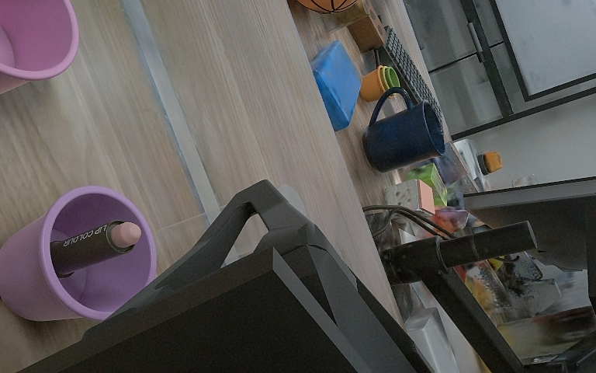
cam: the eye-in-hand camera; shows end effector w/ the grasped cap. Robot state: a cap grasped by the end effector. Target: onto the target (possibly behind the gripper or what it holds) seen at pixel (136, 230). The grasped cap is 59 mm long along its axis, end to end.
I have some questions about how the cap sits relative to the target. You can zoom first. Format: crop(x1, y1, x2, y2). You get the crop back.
crop(80, 200, 210, 330)
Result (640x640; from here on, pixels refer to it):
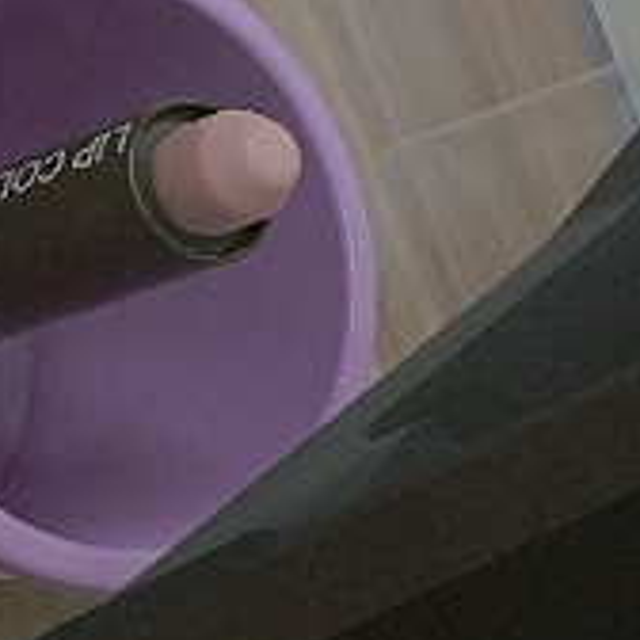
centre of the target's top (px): (276, 152)

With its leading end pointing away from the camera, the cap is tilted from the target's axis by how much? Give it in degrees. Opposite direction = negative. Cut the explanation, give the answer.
-2

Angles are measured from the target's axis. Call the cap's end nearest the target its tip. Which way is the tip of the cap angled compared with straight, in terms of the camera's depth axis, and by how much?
Toward the camera, 2°

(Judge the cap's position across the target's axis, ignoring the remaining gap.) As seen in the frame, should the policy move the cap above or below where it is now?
Above

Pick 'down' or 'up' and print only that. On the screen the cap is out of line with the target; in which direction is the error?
down
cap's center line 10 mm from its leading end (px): (535, 223)
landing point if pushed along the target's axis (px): (259, 312)
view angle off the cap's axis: 49 degrees

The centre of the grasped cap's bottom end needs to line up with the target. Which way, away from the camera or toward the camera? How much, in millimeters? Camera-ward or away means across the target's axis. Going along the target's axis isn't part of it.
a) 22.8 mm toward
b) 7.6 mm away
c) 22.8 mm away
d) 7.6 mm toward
b

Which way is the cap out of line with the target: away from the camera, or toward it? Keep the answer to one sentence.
It is out of line toward the camera.
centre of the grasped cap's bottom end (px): (443, 254)
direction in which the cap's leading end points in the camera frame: [-0.84, 0.30, 0.45]
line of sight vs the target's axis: 44 degrees
